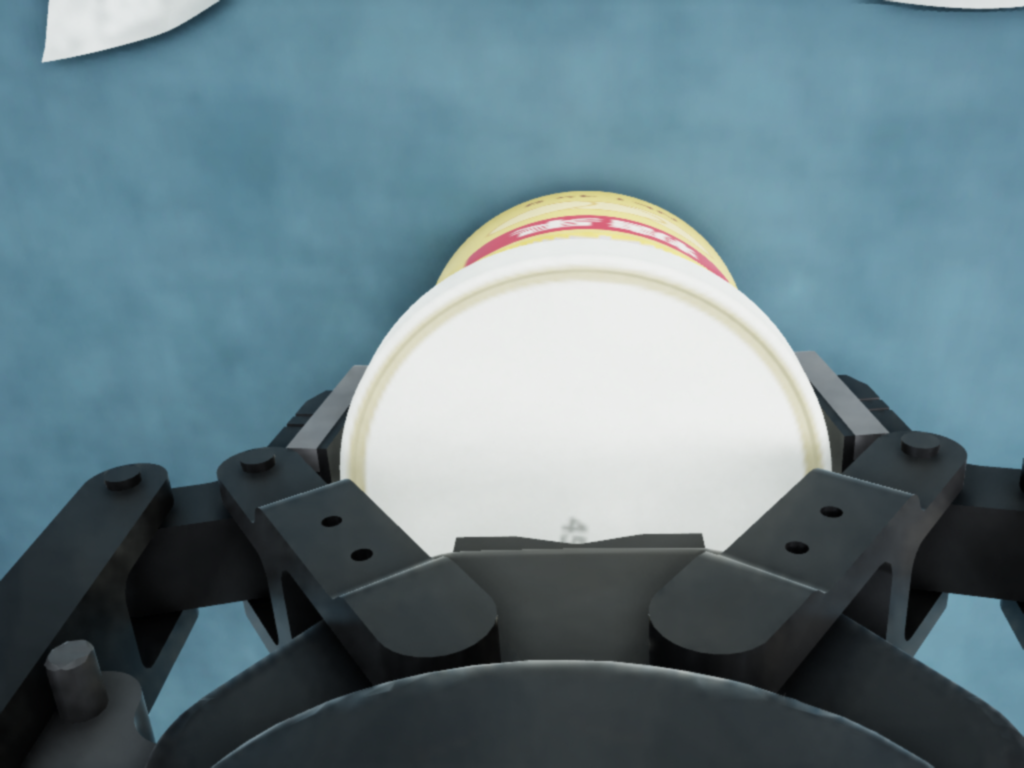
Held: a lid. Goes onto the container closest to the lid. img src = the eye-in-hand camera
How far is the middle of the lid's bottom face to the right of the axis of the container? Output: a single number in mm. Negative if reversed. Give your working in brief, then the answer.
Leading end at [581, 464], container at [584, 425]
Gap along the axis ≈ 21.2 mm
Pushed straight on, it lands at [581, 409]
Its miss has a component of 3.0 px to the left
Scale that way ≈ 5.48 px/mm
Offset = 3.0 / 5.48 = 0.5 mm
Answer: -0.5
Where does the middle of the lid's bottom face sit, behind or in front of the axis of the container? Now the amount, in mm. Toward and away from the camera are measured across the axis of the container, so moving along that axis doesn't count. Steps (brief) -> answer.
Leading end at [581, 464], container at [584, 425]
Gap along the axis ≈ 21.2 mm
Pushed straight on, it lands at [581, 409]
Its miss has a component of 15.7 px toward the viewer
Scale that way ≈ 4.93 px/mm
Offset = 15.7 / 4.93 = 3.2 mm
Answer: in front, 3.2 mm
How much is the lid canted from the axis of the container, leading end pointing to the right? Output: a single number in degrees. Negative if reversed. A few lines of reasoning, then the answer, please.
Leading end at [581, 464]
10 mm back along its center line: [580, 496]
If it were straight, that would be at [581, 496]
The difference has a component of 0.5 px to the left
At about 6.56 px/mm, that's 0.5 / 6.56 = 0.1 mm
Its tail end leans asin(0.1 / 10) = 1° that way, so its leading end points to the right
Answer: 1
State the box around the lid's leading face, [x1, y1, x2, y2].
[352, 238, 817, 651]
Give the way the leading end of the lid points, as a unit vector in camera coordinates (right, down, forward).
[0.07, -0.40, 0.91]
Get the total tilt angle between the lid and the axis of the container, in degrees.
0°
